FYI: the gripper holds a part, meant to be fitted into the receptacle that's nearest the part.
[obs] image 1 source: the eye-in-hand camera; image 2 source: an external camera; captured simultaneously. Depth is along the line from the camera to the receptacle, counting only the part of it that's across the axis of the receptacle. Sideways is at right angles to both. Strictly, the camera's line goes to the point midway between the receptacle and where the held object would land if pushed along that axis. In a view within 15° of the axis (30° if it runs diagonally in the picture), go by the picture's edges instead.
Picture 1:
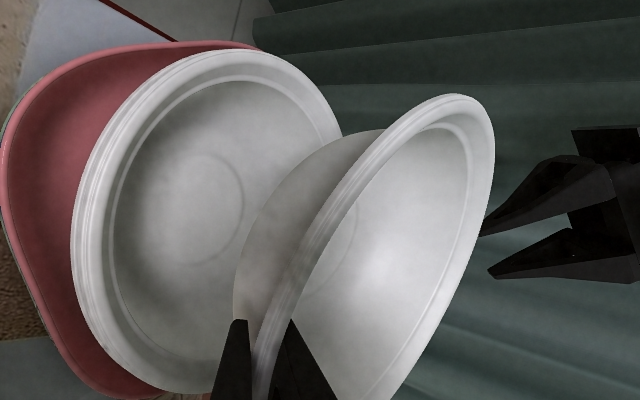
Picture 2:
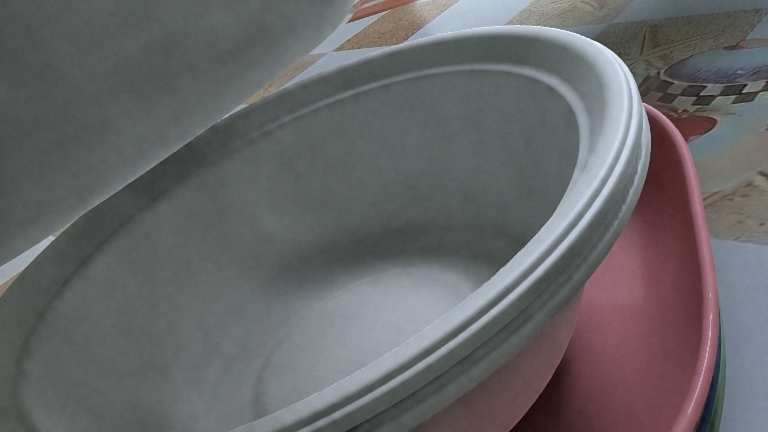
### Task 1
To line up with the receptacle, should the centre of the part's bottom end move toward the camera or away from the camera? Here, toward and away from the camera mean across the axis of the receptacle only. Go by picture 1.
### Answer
toward

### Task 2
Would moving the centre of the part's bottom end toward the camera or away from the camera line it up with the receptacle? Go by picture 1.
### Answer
toward

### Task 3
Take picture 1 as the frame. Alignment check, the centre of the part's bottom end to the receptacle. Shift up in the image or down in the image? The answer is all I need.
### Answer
up

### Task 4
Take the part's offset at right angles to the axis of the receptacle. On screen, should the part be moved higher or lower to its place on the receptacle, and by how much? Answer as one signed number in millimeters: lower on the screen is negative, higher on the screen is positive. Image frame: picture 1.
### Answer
+2 mm
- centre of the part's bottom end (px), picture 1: x=314, y=242
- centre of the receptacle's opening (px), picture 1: x=263, y=225
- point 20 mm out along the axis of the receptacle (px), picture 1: x=300, y=234
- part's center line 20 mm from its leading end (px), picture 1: x=352, y=264
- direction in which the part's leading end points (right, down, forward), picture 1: [-0.74, -0.36, 0.56]
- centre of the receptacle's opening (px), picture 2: x=276, y=190
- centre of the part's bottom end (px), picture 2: x=172, y=145
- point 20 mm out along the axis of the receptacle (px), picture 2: x=225, y=101
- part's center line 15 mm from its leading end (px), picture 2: x=117, y=74
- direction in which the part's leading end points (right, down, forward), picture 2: [0.55, 0.79, 0.27]
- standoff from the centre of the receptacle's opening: 18 mm
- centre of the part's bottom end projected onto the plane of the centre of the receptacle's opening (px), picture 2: x=223, y=226
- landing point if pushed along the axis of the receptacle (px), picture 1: x=281, y=233

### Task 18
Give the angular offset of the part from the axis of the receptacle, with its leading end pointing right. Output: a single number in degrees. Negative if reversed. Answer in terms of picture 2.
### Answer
5.9
